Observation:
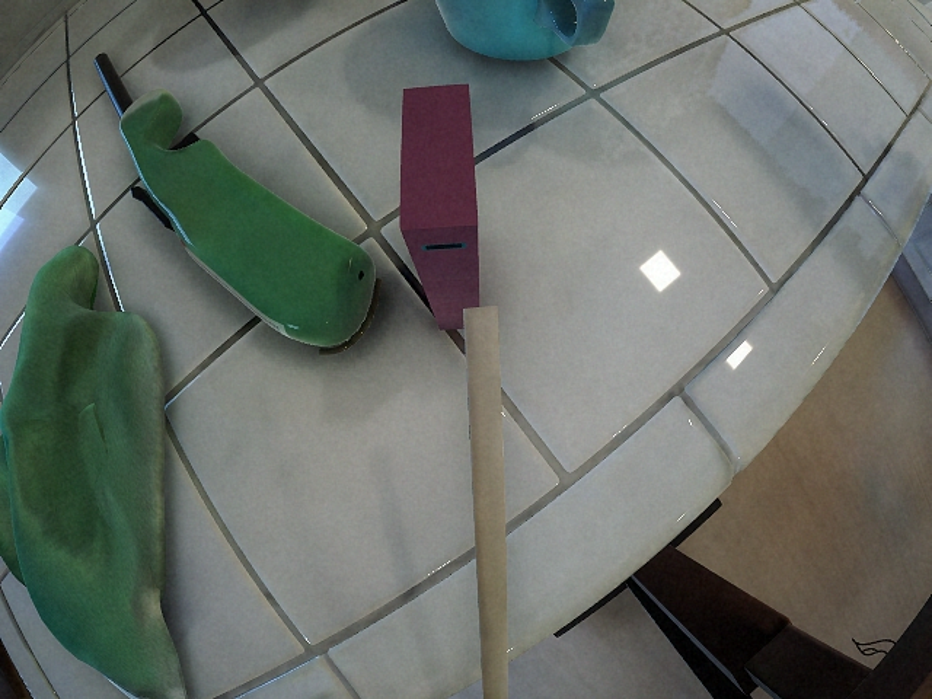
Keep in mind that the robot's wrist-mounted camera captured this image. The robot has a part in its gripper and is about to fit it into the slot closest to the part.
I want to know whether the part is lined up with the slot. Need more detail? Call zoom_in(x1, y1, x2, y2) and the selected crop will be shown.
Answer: zoom_in(360, 230, 610, 480)
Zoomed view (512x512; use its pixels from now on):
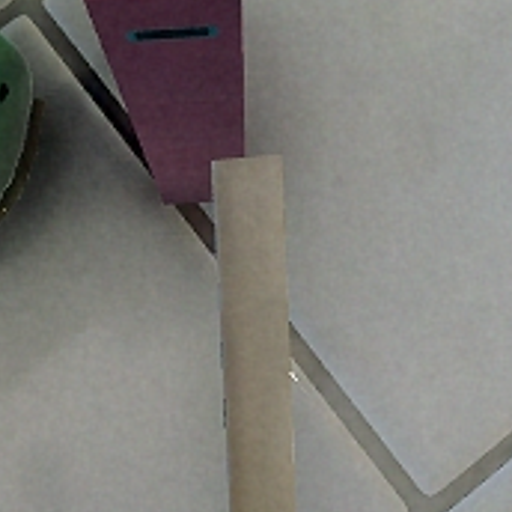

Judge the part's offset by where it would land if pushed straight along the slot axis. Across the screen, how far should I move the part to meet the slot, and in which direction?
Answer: 6.2 mm to the left

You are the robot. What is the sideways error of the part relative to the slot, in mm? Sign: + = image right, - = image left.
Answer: +6.2 mm

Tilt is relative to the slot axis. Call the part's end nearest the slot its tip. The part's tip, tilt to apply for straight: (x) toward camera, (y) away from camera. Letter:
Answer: y

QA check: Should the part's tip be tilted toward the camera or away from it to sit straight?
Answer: The tip should be tilted 16° away from the camera.

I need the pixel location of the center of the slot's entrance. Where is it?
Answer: (172, 33)

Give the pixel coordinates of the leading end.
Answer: (246, 156)

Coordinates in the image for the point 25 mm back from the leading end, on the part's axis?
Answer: (258, 428)

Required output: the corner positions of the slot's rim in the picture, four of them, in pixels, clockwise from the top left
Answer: (133, 31), (209, 27), (210, 36), (136, 40)

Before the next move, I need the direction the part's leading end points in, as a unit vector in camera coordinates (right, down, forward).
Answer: [-0.05, -1.00, -0.08]

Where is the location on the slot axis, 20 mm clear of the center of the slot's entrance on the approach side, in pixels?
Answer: (179, 245)

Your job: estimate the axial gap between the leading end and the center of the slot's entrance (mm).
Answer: 12.2 mm

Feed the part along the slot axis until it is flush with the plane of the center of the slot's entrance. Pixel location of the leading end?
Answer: (239, 32)
